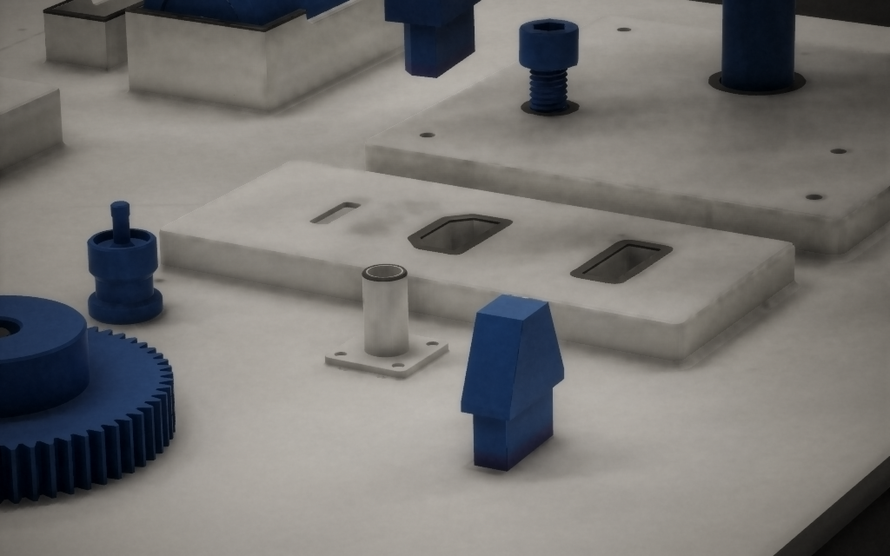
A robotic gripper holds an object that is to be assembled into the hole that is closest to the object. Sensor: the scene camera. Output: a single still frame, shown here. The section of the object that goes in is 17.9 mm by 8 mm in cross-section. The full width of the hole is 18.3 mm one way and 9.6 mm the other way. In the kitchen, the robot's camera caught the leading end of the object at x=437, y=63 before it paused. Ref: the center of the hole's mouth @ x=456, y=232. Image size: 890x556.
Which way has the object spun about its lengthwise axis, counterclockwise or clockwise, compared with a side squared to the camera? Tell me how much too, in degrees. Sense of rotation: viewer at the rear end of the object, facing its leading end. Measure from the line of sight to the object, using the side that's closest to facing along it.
Clockwise, 25°
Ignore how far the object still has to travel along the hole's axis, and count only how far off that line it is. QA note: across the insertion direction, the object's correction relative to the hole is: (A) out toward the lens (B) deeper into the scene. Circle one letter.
A
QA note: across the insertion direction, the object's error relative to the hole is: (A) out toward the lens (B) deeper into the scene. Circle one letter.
B
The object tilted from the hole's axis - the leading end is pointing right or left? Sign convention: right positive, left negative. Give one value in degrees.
0
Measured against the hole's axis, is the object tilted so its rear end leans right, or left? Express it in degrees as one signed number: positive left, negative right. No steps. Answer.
0
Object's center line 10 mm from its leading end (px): x=436, y=13
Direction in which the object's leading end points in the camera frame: [0.02, 0.93, 0.37]
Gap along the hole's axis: 34 mm
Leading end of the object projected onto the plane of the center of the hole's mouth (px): x=441, y=227
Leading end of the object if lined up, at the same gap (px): x=452, y=67
